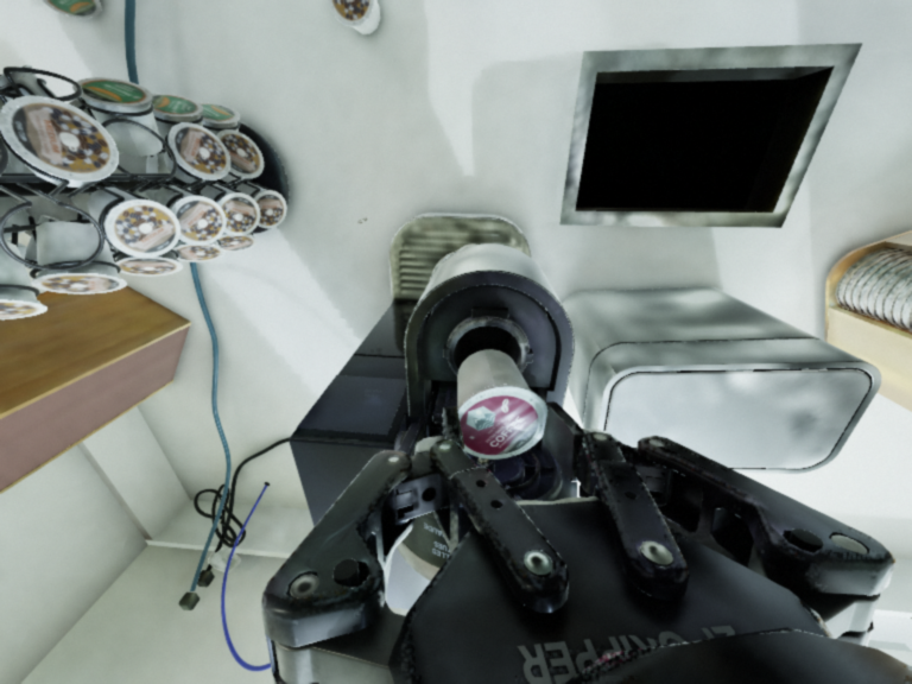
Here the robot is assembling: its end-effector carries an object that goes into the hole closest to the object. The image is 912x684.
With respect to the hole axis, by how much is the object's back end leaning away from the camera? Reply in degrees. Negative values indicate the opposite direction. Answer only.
+3
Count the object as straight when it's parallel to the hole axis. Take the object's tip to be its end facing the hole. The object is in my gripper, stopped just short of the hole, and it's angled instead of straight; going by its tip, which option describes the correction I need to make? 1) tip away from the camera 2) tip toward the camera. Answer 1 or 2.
1
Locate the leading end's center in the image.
(487, 374)
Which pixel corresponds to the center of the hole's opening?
(487, 356)
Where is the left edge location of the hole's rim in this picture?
(453, 356)
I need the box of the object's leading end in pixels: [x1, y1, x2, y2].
[457, 348, 516, 397]
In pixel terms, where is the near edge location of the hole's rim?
(487, 325)
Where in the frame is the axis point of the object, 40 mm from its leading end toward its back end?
(499, 419)
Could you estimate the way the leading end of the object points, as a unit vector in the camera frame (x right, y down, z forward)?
[-0.08, -0.50, 0.86]
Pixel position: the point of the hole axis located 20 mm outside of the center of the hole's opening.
(487, 372)
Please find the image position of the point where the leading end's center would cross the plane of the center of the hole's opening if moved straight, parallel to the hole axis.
(487, 356)
